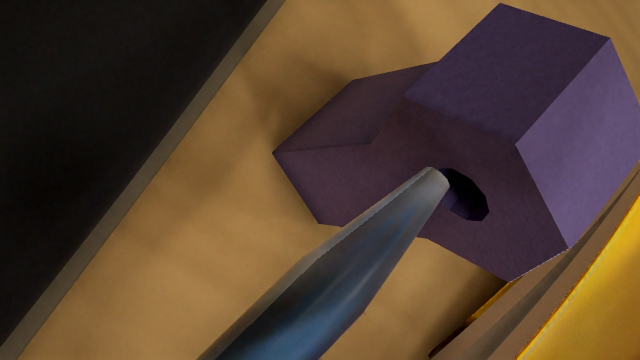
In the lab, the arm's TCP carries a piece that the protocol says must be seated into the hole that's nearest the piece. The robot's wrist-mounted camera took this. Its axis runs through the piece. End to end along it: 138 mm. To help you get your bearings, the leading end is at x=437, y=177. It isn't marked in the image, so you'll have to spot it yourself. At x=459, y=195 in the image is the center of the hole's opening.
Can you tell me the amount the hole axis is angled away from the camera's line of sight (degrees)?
57
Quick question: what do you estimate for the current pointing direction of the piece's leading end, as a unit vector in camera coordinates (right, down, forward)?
[0.67, -0.67, 0.32]
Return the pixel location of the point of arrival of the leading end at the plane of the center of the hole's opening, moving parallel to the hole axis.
x=455, y=158
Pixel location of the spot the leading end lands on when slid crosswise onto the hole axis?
x=442, y=214
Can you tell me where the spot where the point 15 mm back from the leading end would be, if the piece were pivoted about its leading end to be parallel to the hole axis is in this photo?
x=363, y=257
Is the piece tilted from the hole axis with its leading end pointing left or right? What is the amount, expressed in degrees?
0 degrees
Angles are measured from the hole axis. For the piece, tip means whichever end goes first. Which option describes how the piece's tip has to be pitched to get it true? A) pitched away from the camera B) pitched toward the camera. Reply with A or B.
A
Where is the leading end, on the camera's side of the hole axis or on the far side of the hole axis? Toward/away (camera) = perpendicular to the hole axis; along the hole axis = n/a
Camera's side
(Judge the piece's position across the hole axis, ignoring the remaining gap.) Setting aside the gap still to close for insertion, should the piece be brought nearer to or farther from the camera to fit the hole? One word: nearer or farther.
farther
